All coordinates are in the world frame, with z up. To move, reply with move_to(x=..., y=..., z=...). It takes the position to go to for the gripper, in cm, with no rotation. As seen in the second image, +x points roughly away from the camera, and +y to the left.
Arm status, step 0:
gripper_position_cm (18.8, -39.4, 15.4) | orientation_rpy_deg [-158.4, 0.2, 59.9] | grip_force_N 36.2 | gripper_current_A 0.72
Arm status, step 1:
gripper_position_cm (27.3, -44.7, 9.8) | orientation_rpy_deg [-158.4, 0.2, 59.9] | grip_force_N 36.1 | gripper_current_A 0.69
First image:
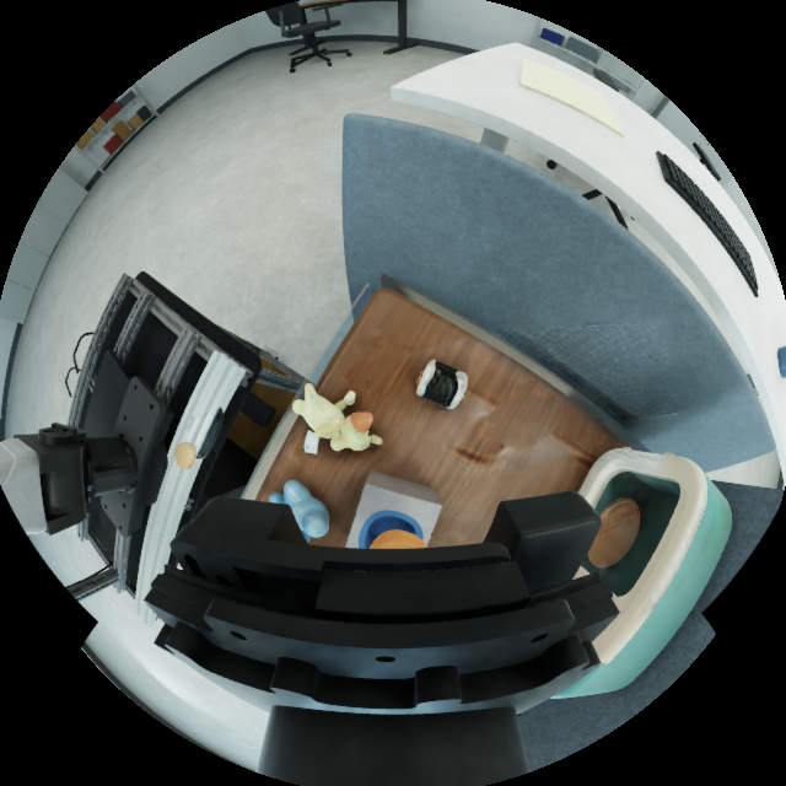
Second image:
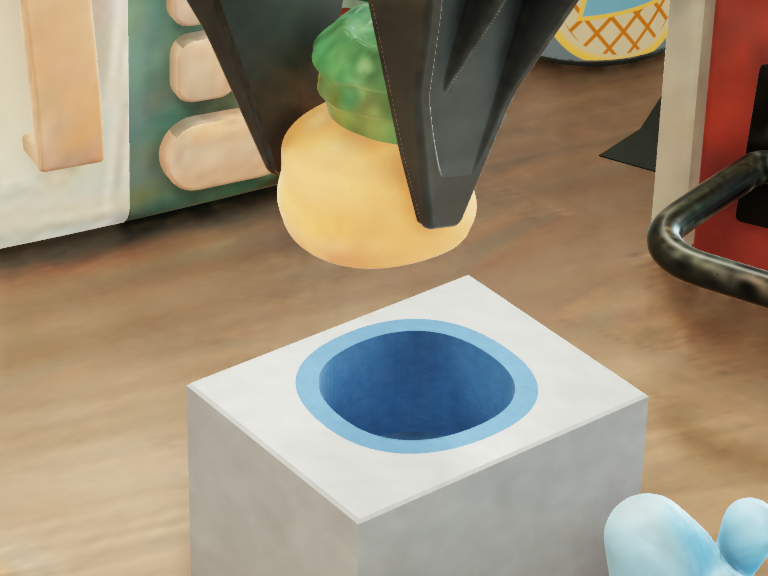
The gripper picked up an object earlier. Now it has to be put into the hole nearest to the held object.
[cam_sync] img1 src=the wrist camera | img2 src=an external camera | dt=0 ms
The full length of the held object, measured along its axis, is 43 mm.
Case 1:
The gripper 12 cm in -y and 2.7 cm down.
move_to(x=27.3, y=-56.7, z=7.1)
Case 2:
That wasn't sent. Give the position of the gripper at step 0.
(18.8, -39.4, 15.4)
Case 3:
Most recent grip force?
36.1 N
